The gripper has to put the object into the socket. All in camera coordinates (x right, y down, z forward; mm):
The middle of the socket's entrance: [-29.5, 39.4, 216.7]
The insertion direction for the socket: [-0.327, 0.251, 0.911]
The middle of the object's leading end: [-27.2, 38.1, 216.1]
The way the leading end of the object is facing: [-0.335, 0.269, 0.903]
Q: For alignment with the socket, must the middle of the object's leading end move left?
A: Yes
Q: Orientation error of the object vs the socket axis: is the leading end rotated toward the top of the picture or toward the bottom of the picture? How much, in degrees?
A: Down, 1°
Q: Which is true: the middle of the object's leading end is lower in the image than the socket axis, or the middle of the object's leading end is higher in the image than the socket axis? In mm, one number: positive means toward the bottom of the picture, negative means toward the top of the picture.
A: -1
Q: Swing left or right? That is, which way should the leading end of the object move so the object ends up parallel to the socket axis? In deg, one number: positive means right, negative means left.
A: 1
